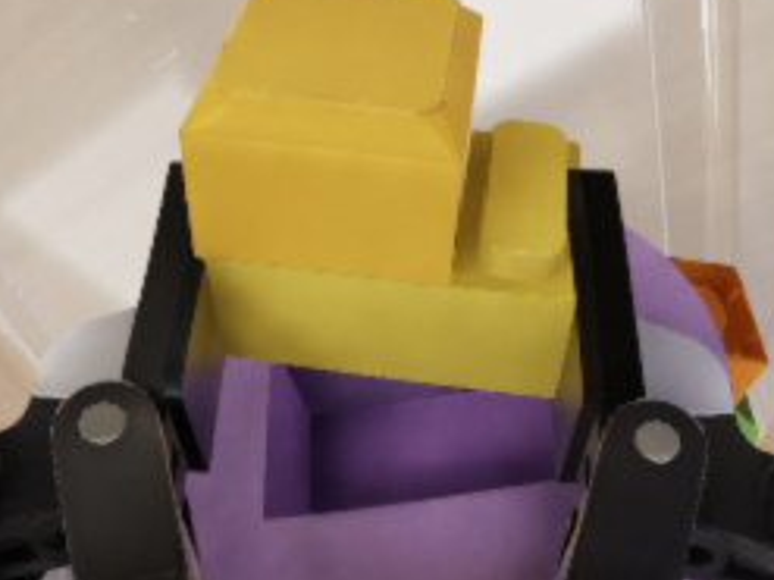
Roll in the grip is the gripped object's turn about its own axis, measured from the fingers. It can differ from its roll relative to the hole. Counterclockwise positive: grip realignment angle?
+6°

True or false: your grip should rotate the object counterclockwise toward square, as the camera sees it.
True

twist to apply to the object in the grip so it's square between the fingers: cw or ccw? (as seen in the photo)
ccw

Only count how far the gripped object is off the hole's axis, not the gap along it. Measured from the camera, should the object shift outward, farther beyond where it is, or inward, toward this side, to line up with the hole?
Inward

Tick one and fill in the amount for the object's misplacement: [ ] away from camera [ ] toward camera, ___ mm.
Away from camera, 7 mm

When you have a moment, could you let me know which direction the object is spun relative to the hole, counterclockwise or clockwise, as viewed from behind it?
Clockwise

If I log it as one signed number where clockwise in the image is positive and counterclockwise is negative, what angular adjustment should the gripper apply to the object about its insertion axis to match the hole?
-10°

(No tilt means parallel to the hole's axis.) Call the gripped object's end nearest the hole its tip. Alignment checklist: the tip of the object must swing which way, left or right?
right
